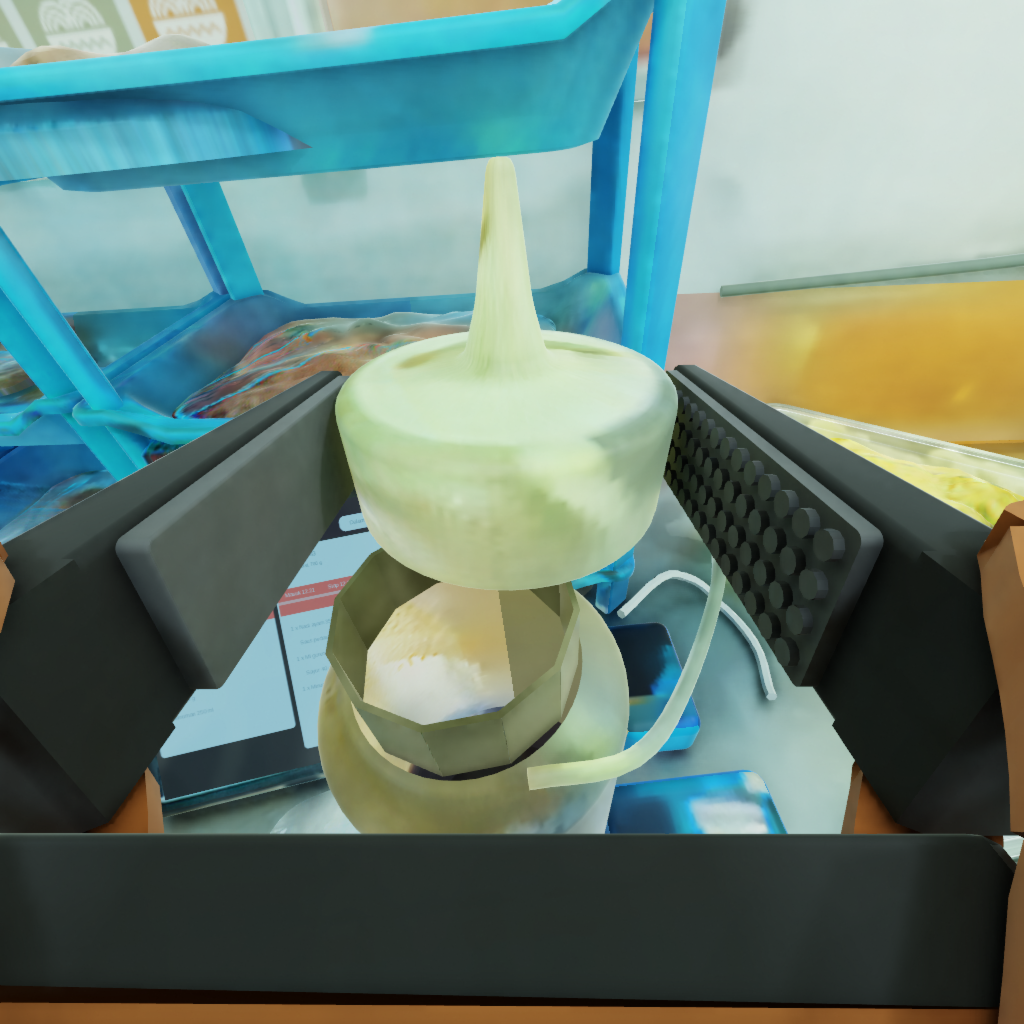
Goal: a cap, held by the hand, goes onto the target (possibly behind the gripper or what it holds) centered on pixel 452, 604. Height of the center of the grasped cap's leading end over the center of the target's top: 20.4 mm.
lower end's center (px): (509, 486)
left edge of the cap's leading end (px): (363, 502)
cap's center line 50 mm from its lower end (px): (502, 230)
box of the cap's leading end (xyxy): [363, 420, 655, 593]
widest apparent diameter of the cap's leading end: 292 px
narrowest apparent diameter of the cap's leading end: 172 px
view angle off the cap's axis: 55.1°
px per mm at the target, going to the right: 4.4
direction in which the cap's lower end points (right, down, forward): [0.02, 0.79, 0.62]
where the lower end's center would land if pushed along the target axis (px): (515, 547)
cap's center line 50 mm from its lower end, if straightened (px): (483, 235)
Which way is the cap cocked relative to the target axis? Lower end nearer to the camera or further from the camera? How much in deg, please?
nearer, 3.7°
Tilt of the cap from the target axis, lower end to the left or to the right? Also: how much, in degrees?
left, 3.9°
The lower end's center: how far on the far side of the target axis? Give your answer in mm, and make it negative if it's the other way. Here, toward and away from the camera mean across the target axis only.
14.1
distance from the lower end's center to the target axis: 22.3 mm
